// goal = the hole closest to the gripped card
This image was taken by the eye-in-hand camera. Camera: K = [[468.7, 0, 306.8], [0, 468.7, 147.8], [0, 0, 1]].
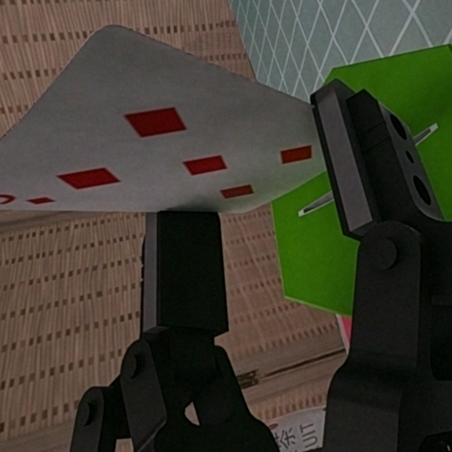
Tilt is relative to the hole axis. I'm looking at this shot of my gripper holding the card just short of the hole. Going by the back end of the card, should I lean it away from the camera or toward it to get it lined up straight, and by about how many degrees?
Away from the camera, 14°
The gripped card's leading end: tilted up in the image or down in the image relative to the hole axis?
Up
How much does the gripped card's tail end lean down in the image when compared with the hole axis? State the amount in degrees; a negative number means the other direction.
6
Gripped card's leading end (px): [307, 179]
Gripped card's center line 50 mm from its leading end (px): [180, 159]
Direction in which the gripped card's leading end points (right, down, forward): [0.56, 0.14, 0.82]
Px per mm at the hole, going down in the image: 2.9
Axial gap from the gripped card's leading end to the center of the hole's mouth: 0.0244 m
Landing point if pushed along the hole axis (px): [357, 198]
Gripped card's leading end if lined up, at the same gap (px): [313, 155]
